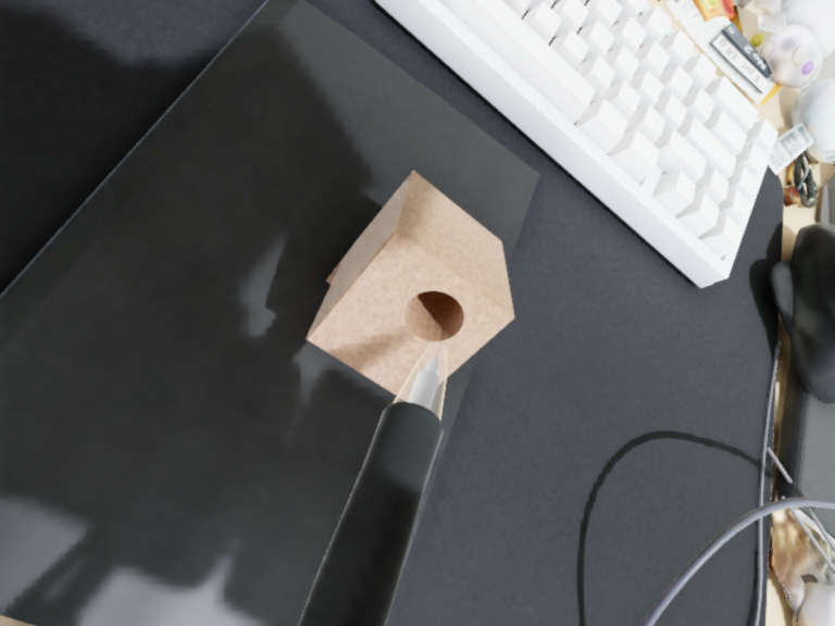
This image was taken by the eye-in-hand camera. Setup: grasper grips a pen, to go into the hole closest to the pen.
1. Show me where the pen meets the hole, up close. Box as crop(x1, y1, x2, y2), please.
crop(310, 250, 620, 560)
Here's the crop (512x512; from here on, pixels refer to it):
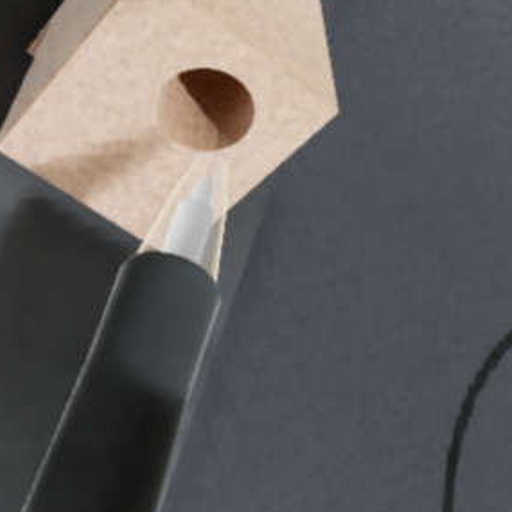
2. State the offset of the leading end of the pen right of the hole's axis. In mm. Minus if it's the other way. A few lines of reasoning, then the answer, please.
Leading end at [212, 162], hole at [204, 111]
Gap along the axis ≈ 11.3 mm
Pushed straight in, it lands at [216, 111]
Its miss has a component of 11.5 px right
Scale that way ≈ 7.41 px/mm
Offset = 11.5 / 7.41 = 1.6 mm
So: 1.6
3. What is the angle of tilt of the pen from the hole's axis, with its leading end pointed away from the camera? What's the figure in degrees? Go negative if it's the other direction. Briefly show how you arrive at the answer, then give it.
If it were straight, the pen would be seen about 37° from end-on
It's seen about 52° from end-on
Its tail end leans 52 - 37 = 15° farther from the camera, so its leading end points closer to the camera
So: -15
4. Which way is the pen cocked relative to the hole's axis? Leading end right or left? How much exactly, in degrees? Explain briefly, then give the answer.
Leading end at [212, 162]
30 mm back along its center line: [133, 391]
If it were straight, that would be at [199, 363]
The difference has a component of 64.9 px left
At about 10.6 px/mm, that's 64.9 / 10.6 = 6.1 mm
Its tail end leans asin(6.1 / 30) = 12° that way, so its leading end points right
So: Right, 12°
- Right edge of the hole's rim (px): [254, 114]
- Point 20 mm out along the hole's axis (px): [196, 208]
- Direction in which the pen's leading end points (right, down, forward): [0.29, -0.70, 0.66]
